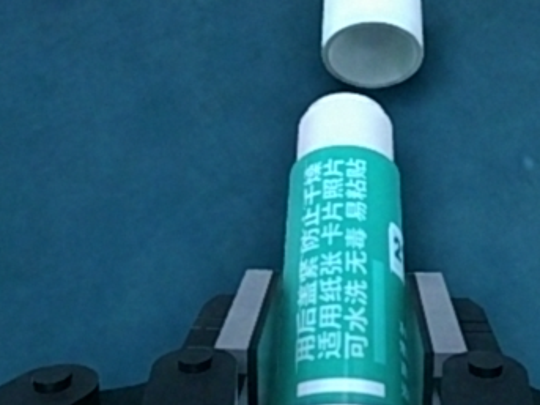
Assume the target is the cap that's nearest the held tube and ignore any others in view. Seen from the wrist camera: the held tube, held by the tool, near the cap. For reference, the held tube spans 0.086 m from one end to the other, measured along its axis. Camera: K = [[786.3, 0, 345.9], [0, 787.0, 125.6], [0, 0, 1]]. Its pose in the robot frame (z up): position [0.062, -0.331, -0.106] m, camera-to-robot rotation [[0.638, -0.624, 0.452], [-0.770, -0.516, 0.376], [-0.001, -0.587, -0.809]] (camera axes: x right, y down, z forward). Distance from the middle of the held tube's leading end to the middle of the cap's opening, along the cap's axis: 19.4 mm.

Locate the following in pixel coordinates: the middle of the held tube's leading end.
[345, 119]
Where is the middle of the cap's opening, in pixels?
[372, 56]
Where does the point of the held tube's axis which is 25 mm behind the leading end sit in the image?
[344, 208]
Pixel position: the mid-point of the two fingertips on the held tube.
[343, 332]
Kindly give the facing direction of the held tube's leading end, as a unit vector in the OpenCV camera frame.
[0.01, -0.76, 0.65]
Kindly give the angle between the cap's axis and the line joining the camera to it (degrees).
49
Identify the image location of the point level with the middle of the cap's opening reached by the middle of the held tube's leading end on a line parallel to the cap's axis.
[347, 57]
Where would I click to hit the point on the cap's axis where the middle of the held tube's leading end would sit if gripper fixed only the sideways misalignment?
[372, 119]
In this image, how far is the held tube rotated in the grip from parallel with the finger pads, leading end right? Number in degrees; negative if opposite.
0
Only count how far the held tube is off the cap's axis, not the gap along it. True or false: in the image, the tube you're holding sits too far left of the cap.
True
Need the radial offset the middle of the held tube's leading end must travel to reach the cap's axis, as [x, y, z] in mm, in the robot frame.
[3.9, -4.9, 0.3]
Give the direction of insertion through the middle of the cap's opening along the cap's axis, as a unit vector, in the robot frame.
[0.78, 0.62, 0.00]
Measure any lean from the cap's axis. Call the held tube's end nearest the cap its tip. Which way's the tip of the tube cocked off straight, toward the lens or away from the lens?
Away
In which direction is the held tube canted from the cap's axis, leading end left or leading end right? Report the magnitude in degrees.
1° left
